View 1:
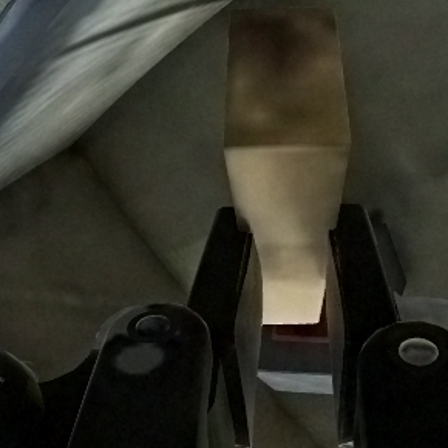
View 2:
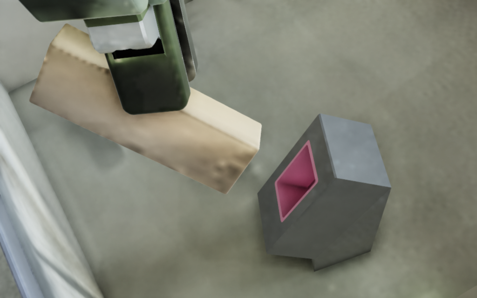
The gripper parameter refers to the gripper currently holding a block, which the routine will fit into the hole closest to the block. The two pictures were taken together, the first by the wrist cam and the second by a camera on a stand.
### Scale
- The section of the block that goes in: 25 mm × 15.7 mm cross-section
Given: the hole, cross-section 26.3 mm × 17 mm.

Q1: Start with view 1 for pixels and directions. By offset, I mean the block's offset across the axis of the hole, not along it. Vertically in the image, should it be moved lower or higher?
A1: Higher
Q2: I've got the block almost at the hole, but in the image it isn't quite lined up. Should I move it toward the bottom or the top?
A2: top
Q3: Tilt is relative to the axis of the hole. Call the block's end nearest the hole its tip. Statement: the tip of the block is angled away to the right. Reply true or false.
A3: false
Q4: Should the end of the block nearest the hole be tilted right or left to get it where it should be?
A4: right
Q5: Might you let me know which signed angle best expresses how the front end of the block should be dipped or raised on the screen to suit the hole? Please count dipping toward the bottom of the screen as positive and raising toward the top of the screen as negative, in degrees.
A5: +6°
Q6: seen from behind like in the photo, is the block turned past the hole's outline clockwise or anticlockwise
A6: anticlockwise
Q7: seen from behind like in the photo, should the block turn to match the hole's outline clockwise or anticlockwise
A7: clockwise
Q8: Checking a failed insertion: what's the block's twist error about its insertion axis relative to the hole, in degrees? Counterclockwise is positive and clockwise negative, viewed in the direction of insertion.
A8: 9°
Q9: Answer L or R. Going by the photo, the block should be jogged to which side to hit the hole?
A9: L
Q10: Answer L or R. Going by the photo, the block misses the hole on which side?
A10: R
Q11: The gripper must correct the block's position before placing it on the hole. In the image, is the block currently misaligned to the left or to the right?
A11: To the right
